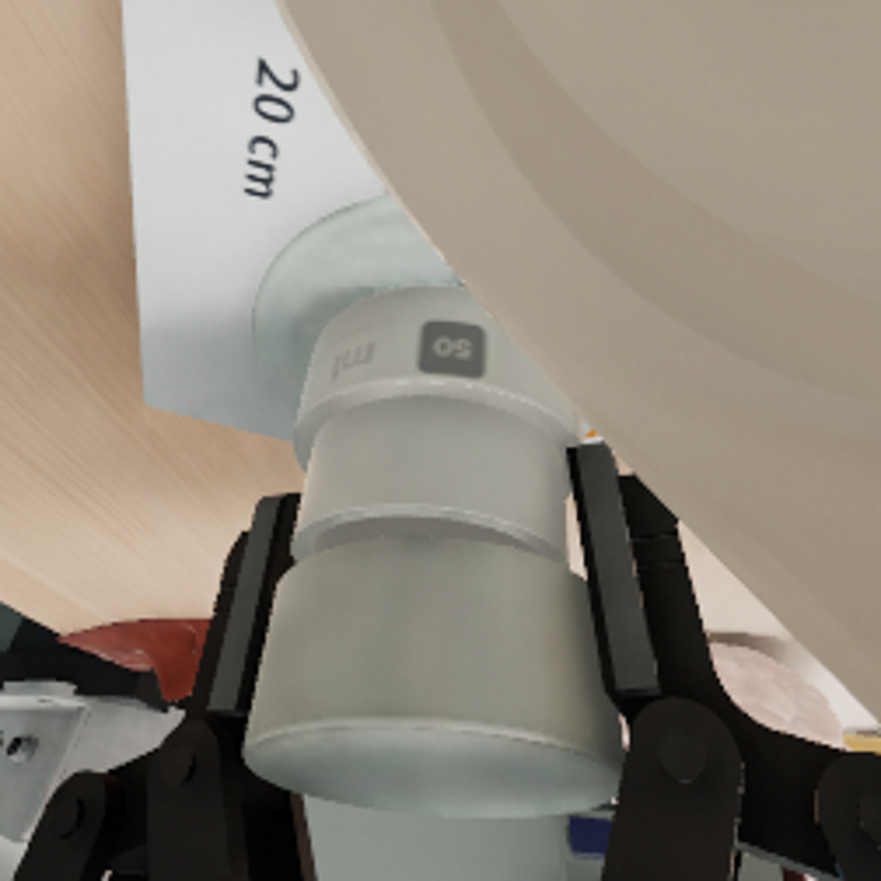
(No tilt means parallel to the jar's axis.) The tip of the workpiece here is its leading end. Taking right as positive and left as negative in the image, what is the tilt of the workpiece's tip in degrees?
-2°
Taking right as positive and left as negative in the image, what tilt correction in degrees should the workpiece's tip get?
2°
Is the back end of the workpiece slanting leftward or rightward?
It slants rightward.
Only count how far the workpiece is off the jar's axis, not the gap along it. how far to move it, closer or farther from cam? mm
closer, 8 mm
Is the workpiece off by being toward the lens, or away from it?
Away from the lens, 8 mm.
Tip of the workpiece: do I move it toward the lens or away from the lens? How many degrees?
Toward the lens, 4°
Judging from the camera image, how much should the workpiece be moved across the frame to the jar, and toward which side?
2 mm toward the left
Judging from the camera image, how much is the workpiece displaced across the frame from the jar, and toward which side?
2 mm toward the right
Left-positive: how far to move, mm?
2 mm
